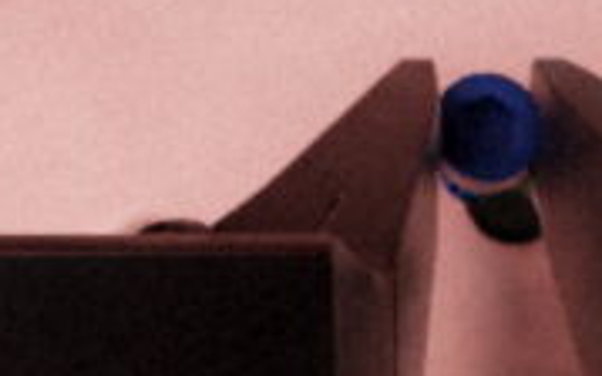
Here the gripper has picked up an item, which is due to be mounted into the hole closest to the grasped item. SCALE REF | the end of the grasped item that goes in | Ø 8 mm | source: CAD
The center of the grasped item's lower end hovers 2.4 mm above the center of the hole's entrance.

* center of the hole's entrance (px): (510, 198)
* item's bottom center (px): (468, 172)
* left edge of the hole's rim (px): (479, 195)
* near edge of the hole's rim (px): (509, 229)
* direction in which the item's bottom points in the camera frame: [0.00, 0.38, 0.92]
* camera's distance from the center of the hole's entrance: 13.3 cm
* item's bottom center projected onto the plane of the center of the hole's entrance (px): (468, 178)
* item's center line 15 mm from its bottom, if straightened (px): (467, 134)
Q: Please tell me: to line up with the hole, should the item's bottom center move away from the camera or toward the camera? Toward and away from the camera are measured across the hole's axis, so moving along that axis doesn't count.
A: toward
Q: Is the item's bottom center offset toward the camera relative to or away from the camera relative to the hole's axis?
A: away
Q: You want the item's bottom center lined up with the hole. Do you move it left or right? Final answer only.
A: right
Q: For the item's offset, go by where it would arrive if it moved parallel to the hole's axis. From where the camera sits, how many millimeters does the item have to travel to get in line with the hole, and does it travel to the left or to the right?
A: 6.0 mm, to the right
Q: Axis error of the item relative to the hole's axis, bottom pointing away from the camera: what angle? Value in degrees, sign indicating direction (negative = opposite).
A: 7.0
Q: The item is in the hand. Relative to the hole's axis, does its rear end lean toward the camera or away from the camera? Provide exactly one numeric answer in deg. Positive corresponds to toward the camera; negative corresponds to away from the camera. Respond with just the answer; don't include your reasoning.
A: 7.0
